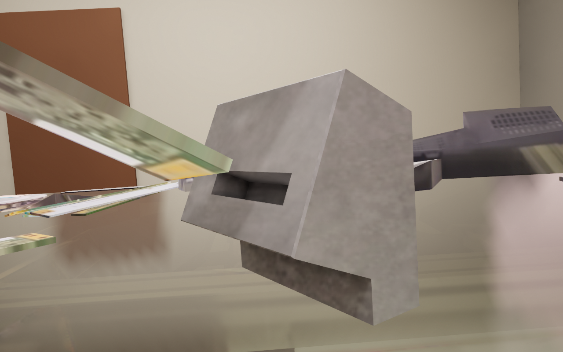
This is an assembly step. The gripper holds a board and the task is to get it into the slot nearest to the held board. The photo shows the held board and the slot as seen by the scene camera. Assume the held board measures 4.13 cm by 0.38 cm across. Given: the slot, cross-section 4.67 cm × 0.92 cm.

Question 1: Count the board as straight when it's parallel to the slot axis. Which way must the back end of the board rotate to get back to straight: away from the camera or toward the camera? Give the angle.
Away from the camera, 1.7°
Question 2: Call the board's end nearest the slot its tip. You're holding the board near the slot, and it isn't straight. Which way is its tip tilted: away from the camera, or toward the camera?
away
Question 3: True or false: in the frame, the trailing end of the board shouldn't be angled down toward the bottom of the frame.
False
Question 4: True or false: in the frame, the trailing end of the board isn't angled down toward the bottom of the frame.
True
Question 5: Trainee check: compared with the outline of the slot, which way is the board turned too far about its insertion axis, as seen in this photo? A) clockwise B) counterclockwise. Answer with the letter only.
B
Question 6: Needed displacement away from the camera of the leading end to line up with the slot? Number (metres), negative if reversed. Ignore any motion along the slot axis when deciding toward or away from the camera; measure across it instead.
-0.0075
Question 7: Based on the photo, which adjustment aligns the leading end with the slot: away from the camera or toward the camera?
toward
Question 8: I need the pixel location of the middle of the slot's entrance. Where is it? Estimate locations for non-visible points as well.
[245, 185]
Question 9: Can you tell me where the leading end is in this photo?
[196, 172]
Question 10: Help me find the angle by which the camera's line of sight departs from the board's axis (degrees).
67.2 deg
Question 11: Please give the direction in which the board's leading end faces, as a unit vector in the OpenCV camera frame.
[0.73, 0.39, 0.55]
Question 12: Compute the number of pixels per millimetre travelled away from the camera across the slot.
1.5
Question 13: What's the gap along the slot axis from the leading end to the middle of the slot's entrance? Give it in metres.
0.0141 m
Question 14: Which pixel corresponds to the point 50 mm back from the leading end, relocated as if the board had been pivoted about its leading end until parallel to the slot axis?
[16, 108]
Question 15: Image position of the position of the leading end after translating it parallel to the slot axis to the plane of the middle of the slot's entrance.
[234, 185]
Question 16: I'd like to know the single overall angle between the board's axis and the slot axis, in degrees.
5.5 deg
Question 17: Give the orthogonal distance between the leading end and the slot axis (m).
0.0077 m
